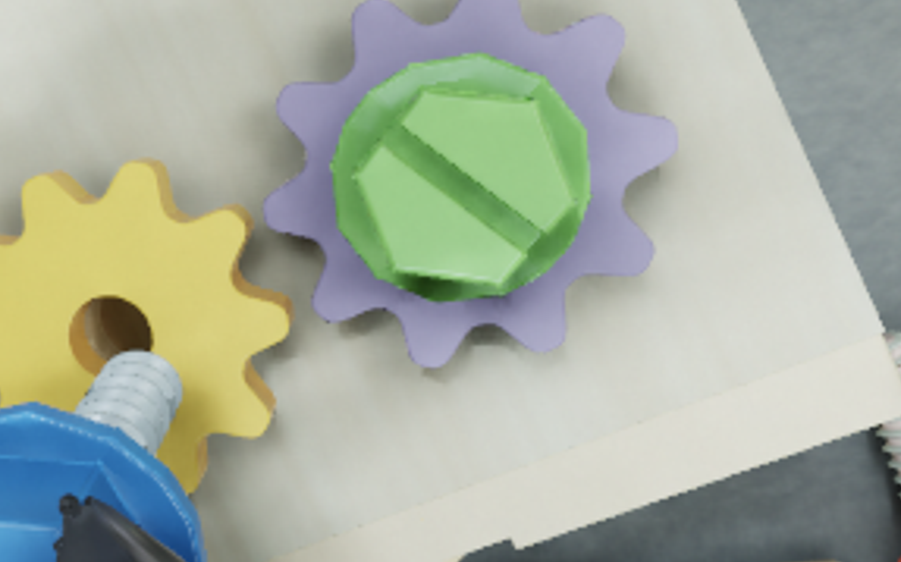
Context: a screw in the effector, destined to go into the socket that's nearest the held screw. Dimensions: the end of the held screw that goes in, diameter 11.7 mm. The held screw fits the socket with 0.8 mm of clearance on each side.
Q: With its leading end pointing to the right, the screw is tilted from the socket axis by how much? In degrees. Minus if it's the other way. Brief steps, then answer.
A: Leading end at [147, 385]
30 mm back along its center line: [88, 489]
If it were straight, that would be at [89, 455]
The difference has a component of 1.2 px to the left
At about 8.5 px/mm, that's 1.2 / 8.5 = 0.1 mm
Its rear end leans asin(0.1 / 30) = 0° that way
So: 0
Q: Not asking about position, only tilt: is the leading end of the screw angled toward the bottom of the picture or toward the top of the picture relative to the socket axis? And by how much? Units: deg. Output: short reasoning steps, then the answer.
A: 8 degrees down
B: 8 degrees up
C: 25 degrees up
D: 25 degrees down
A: Leading end at [147, 385]
30 mm back along its center line: [88, 489]
If it were straight, that would be at [89, 455]
The difference has a component of 34.7 px toward the bottom of the picture
At about 8.31 px/mm, that's 34.7 / 8.31 = 4.2 mm
Its rear end leans asin(4.2 / 30) = 8° that way, so its leading end points toward the top of the picture
So: B
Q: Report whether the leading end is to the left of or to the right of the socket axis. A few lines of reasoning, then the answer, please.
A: Leading end at [147, 385], socket at [110, 338]
Gap along the axis ≈ 14.8 mm
Pushed straight in, it lands at [168, 359]
Its miss has a component of 58.7 px to the right
Scale that way ≈ 6.38 px/mm
Offset = 58.7 / 6.38 = 9.2 mm
So: right
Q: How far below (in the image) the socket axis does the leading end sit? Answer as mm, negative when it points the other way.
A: 2.7
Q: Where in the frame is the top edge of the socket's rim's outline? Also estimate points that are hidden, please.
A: [110, 295]
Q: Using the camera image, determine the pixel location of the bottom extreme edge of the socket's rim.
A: [109, 380]
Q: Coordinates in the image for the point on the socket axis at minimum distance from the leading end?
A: [83, 362]
